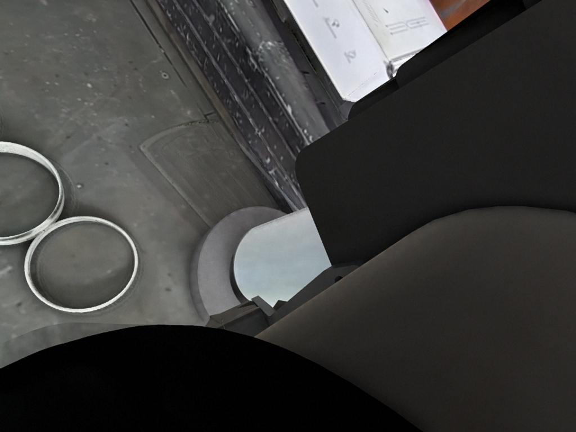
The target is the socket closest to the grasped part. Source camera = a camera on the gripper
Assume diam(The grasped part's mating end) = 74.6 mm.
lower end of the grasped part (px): (269, 264)
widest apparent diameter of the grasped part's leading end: 82 px
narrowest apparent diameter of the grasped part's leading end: 71 px
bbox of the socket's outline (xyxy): [229, 233, 301, 315]
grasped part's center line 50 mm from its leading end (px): (300, 260)
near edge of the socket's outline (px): (230, 285)
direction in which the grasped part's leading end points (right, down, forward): [-0.52, 0.20, 0.83]
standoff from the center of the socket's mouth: 7.9 mm
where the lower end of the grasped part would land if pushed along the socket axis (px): (266, 266)

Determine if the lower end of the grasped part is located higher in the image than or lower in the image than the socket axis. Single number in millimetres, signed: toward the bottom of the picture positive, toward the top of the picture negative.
-6.6

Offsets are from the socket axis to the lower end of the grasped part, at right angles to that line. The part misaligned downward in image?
No

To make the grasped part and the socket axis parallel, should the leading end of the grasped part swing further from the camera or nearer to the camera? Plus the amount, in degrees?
further, 0.4°

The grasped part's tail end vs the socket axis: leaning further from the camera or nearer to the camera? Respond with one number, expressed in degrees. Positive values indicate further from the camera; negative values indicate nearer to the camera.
0.4

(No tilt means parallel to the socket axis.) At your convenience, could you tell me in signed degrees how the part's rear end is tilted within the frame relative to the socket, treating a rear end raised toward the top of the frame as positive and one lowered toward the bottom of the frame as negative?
-4.7°
